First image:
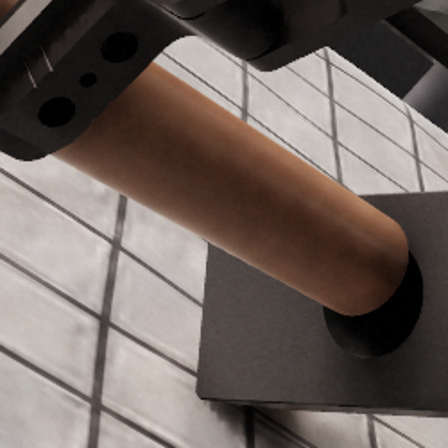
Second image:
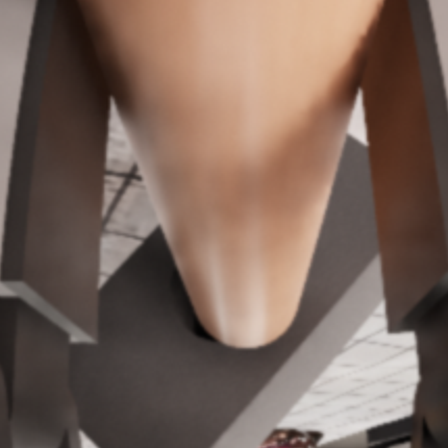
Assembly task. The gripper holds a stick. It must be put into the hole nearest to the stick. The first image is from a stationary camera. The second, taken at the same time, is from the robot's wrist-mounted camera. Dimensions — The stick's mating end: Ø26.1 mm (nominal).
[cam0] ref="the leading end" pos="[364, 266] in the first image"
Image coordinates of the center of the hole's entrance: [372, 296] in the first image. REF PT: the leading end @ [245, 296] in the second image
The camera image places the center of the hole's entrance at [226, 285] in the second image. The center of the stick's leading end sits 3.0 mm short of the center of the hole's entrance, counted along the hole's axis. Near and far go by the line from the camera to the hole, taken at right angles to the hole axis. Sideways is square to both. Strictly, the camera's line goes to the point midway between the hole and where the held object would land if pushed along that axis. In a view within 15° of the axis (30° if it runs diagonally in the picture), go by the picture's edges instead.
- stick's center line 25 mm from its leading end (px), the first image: [302, 228]
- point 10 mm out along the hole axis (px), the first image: [347, 291]
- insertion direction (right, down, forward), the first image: [0.55, 0.11, 0.83]
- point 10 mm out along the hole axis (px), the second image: [217, 271]
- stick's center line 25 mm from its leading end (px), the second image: [244, 271]
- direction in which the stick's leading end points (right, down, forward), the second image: [-0.05, 0.33, 0.94]
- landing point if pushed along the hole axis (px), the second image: [248, 300]
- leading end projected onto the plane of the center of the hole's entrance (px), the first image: [372, 267]
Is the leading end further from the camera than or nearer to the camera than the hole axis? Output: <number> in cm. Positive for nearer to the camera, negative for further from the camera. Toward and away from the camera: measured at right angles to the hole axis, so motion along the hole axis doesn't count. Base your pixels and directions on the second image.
0.64
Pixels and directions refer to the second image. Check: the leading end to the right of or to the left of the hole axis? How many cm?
0.30 cm right
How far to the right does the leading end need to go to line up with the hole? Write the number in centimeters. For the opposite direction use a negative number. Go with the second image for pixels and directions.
-0.30
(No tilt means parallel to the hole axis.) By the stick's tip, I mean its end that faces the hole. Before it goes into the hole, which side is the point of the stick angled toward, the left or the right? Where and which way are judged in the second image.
It's angled toward the left.
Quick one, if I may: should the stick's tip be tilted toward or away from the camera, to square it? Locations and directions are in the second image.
Toward
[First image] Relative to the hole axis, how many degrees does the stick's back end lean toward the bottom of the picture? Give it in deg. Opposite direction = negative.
-11
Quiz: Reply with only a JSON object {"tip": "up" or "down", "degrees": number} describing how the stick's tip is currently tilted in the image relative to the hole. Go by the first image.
{"tip": "down", "degrees": 11}
